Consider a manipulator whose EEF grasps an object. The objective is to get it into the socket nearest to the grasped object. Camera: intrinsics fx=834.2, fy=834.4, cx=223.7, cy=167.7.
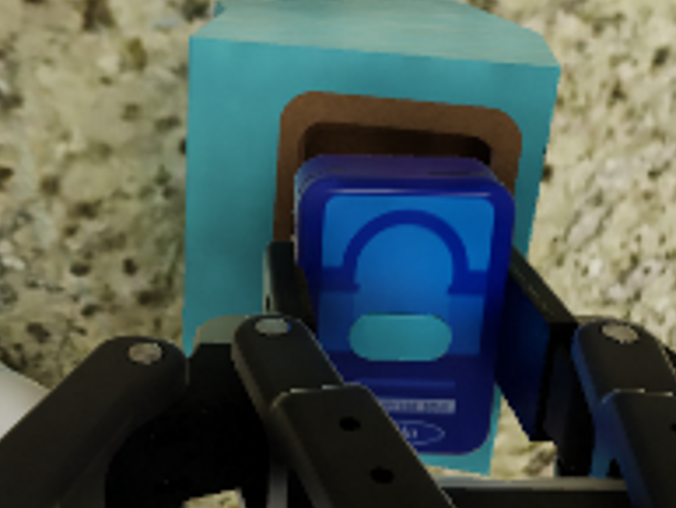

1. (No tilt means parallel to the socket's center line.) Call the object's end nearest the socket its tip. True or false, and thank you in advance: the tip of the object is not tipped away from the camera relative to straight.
False
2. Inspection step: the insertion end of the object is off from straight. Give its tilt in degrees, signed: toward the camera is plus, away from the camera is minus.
-3°
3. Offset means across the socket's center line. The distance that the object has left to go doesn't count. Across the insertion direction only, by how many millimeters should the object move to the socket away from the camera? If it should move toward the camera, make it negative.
-3 mm
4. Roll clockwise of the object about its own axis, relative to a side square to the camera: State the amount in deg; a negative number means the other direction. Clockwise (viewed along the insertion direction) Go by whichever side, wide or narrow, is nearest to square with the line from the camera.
21
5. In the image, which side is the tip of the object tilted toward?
Left
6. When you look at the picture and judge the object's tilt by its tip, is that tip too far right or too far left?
The tip is too far left.
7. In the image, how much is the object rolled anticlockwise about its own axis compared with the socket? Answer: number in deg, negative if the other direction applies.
2
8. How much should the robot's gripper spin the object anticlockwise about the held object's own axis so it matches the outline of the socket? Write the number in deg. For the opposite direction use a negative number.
-2
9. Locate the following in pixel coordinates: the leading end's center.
(384, 284)
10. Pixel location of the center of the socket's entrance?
(383, 256)
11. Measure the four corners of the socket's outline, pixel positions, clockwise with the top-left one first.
(300, 118), (500, 138), (461, 385), (283, 357)
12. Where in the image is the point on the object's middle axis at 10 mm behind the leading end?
(392, 306)
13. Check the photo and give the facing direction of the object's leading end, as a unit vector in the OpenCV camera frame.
[0.04, -0.29, 0.96]
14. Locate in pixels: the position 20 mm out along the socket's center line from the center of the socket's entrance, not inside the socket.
(377, 301)
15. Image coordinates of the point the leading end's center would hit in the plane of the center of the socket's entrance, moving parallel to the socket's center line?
(386, 268)
